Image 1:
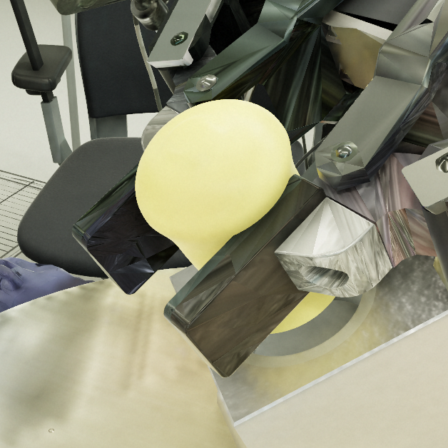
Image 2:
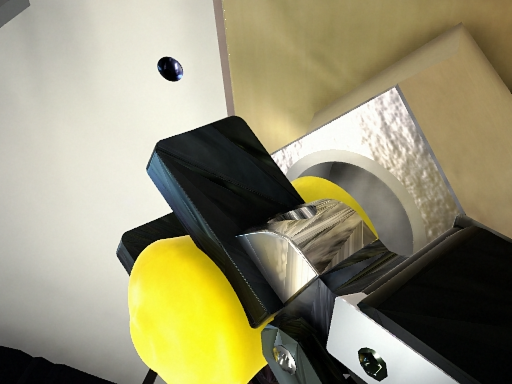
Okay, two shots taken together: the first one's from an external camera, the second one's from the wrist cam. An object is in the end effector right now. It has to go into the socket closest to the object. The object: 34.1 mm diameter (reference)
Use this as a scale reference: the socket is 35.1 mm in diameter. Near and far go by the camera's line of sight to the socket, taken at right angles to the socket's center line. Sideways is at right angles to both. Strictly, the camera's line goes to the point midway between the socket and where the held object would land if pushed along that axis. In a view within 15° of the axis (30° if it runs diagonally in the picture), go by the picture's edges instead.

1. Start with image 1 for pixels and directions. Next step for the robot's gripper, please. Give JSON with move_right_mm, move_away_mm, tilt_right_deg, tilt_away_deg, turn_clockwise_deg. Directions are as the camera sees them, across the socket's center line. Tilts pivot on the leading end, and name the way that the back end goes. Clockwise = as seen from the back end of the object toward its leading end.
{"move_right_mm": -0.1, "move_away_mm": -0.5, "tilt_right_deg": 5, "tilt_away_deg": 11, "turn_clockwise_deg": 0}
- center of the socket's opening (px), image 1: (290, 297)
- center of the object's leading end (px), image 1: (277, 269)
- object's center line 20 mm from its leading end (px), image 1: (246, 222)
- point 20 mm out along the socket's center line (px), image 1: (263, 239)
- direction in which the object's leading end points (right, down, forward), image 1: [0.42, 0.53, 0.74]
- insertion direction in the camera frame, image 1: [0.39, 0.69, 0.61]
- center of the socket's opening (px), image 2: (345, 229)
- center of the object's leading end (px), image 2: (326, 245)
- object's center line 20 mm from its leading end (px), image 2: (262, 279)
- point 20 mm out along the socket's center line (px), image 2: (300, 265)
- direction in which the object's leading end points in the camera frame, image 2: [0.76, -0.31, 0.57]
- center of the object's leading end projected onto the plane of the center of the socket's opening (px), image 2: (346, 228)
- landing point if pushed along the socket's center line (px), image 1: (290, 296)
